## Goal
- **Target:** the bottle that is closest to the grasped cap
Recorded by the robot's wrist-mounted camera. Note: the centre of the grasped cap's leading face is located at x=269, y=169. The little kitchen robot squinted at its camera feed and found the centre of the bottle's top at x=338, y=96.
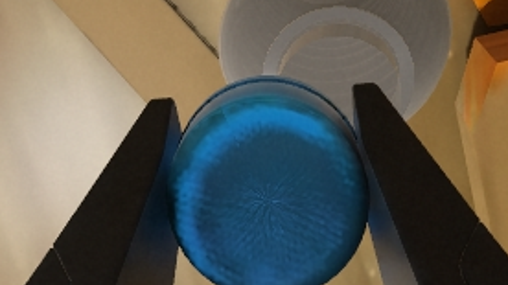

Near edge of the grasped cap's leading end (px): x=261, y=75
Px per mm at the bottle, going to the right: 4.8
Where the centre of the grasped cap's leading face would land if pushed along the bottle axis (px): x=271, y=100

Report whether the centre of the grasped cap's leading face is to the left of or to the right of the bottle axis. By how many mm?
14.1 mm left

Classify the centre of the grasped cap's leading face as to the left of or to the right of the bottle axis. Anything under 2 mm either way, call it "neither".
Left

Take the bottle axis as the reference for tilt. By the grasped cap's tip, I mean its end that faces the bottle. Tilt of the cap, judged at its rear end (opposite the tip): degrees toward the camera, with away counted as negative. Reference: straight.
9°

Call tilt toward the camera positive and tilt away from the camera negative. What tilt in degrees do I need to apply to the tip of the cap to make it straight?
+9°
